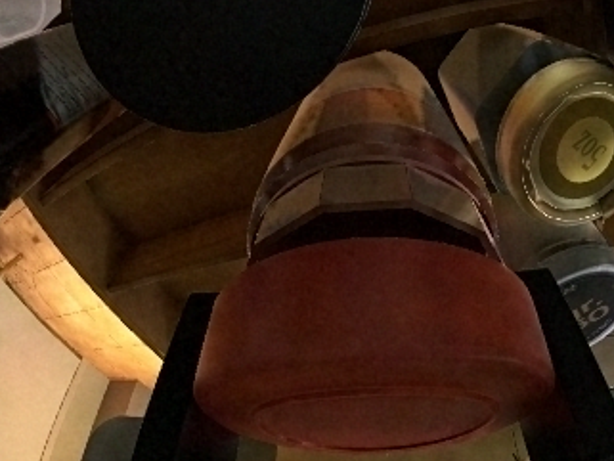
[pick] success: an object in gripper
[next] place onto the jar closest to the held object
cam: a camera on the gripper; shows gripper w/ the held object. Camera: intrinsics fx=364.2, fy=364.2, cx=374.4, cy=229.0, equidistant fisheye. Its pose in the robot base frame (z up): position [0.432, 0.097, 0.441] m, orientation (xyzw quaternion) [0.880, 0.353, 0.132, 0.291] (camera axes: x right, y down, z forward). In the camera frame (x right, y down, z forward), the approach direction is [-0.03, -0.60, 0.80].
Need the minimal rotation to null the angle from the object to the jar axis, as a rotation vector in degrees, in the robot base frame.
[-6, -6, 0]
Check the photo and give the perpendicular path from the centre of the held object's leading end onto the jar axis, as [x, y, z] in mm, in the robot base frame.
[-1.3, 1.8, 0.0]
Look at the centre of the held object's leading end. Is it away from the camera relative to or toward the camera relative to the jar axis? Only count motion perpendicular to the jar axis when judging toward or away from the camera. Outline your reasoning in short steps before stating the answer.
Leading end at (374, 345), jar at (375, 315)
Gap along the axis ≈ 5.0 mm
Pushed straight on, it lands at (373, 323)
Its miss has a component of 7.5 px away from the camera
Scale that way ≈ 3.45 px/mm
Offset = 7.5 / 3.45 = 2.2 mm
Answer: away
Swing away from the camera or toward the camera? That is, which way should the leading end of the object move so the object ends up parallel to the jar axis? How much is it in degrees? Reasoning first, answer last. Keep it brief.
If it were straight, the object would be seen about 55° from end-on
It's seen about 64° from end-on
Its back end leans 64 - 55 = 9° away from the camera, so its leading end points toward the camera
Answer: away, 9°
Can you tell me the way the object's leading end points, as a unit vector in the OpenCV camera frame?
[-0.03, -0.71, 0.70]
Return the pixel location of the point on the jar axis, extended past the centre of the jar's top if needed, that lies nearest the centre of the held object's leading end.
(376, 338)
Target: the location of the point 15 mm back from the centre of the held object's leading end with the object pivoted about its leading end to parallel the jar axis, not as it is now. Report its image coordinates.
(376, 425)
